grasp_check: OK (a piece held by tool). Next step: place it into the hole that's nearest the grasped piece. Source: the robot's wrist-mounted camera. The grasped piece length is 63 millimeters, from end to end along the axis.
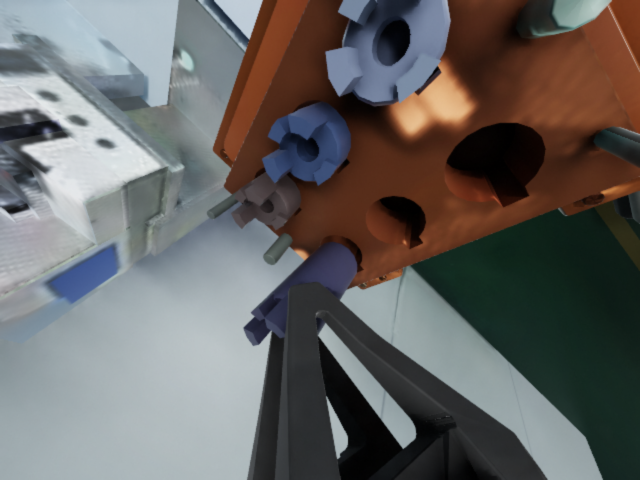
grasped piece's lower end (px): [335, 261]
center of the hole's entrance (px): [342, 255]
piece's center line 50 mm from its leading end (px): [288, 319]
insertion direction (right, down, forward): [0.37, -0.60, 0.70]
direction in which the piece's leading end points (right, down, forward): [0.48, -0.44, 0.76]
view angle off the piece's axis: 42°
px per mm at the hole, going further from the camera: 1.1
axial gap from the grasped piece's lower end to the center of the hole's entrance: 7.6 mm
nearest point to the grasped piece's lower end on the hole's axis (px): [338, 263]
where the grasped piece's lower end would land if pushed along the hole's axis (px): [339, 253]
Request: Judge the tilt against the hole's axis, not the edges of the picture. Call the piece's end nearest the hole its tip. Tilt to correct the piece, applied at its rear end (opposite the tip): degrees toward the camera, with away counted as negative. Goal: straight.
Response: -7°
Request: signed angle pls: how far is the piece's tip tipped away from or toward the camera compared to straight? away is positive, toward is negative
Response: +7°
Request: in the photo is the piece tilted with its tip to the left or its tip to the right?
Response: right
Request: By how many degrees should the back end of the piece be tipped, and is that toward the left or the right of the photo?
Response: 9°, toward the right.
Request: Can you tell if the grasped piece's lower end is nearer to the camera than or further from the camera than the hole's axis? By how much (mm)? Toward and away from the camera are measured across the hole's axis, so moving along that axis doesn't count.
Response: nearer, 0.5 mm
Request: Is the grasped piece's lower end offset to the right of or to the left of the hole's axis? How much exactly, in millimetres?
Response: left, 2.1 mm
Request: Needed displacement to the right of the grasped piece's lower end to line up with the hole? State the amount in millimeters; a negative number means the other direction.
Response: 2.1
